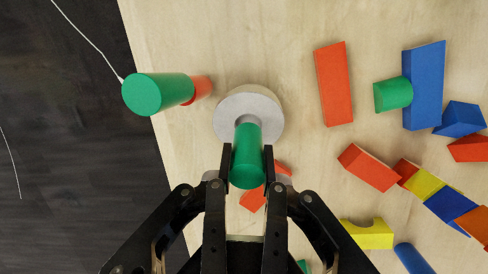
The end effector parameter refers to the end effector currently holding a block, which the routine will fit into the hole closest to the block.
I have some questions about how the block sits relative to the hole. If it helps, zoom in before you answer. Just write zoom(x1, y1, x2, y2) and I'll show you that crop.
zoom(190, 100, 300, 210)
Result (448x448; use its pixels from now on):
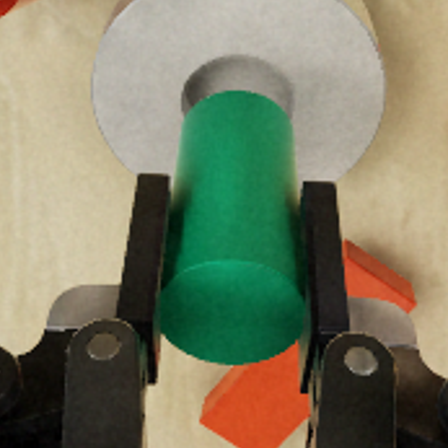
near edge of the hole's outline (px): [238, 54]
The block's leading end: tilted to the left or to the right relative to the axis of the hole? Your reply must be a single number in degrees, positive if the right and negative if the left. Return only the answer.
0
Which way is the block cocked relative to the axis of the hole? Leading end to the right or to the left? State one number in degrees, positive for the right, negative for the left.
0
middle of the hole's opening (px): [237, 104]
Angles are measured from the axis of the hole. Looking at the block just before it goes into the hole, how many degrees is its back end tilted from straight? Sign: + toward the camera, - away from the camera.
+2°
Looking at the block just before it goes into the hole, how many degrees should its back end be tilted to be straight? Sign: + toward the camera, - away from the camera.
-2°
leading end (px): [237, 138]
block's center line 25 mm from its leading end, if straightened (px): [235, 204]
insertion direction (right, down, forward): [0.03, -0.61, 0.79]
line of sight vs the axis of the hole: 34 degrees
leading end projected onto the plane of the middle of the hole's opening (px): [238, 92]
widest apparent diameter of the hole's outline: 114 px
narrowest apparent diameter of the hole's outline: 94 px
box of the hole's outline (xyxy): [181, 54, 295, 149]
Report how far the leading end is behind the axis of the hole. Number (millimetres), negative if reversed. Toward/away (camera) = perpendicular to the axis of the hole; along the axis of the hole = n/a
-4
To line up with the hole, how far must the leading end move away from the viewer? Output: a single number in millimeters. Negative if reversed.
+4
